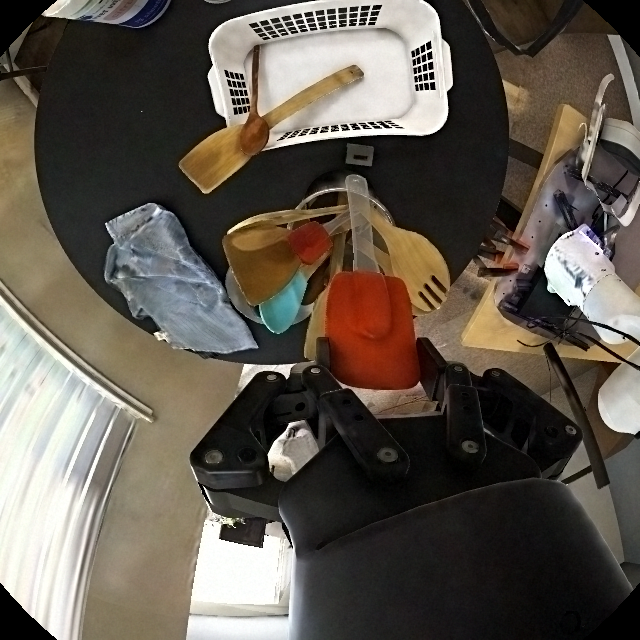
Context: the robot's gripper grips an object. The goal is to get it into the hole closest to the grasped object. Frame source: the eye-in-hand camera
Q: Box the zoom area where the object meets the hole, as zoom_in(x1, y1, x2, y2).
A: zoom_in(290, 120, 390, 220)
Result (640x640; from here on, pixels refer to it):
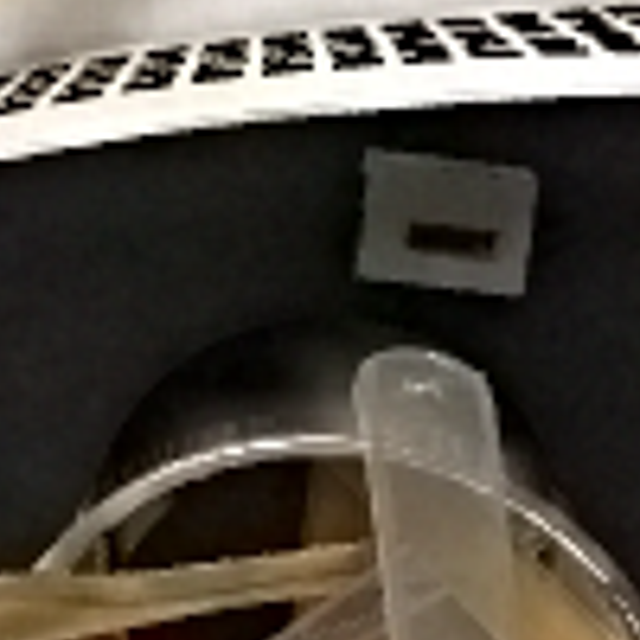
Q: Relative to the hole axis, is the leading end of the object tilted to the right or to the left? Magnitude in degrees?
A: 1 deg left
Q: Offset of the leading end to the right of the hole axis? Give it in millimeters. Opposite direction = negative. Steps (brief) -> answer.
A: Leading end at (416, 358), hole at (453, 242)
Gap along the axis ≈ 132.8 mm
Pushed straight in, it lands at (386, 244)
Its miss has a component of 66.5 px to the left
Scale that way ≈ 4.08 px/mm
Offset = 66.5 / 4.08 = 16.3 mm
So: -16.3
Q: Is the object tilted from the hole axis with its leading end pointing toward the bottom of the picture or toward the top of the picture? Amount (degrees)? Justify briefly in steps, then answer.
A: Leading end at (416, 358)
50 mm back along its center line: (436, 487)
If it were straight, that would be at (434, 427)
The difference has a component of 61.3 px toward the bottom of the picture
At about 5.97 px/mm, that's 61.3 / 5.97 = 10.3 mm
Its back end leans asin(10.3 / 50) = 12° that way, so its leading end points toward the top of the picture
So: 12 deg up
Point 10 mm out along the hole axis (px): (456, 248)
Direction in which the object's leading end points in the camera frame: [0.04, -0.80, 0.59]
